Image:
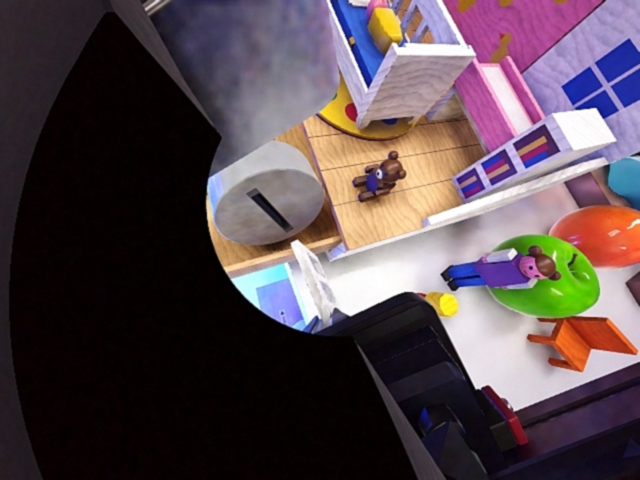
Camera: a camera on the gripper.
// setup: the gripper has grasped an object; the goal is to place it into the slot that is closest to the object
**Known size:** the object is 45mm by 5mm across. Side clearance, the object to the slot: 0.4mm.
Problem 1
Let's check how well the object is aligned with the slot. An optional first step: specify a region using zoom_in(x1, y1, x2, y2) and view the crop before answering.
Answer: zoom_in(170, 140, 370, 340)
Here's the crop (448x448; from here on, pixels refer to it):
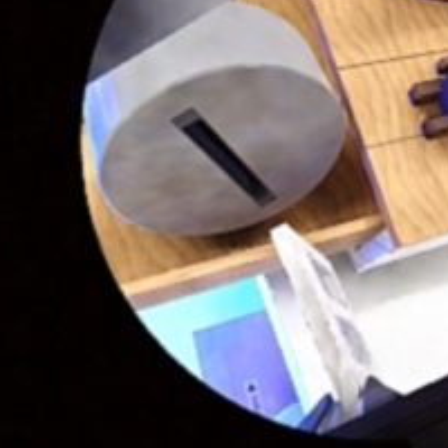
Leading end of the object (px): (303,248)
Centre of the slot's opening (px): (232,165)
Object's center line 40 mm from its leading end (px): (357,371)
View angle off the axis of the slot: 52 deg
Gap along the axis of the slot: 25.5 mm
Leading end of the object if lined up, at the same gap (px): (258,235)
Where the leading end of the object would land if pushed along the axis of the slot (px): (276,184)
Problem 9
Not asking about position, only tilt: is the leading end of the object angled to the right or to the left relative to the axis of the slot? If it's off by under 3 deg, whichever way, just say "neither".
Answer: neither
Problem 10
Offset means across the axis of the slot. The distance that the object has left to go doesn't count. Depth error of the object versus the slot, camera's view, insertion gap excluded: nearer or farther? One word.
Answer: farther
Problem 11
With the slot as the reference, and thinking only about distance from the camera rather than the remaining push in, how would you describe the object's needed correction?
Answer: Closer to the camera
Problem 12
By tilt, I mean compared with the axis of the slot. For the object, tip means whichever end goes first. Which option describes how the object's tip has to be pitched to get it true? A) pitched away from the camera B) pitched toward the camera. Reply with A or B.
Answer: A
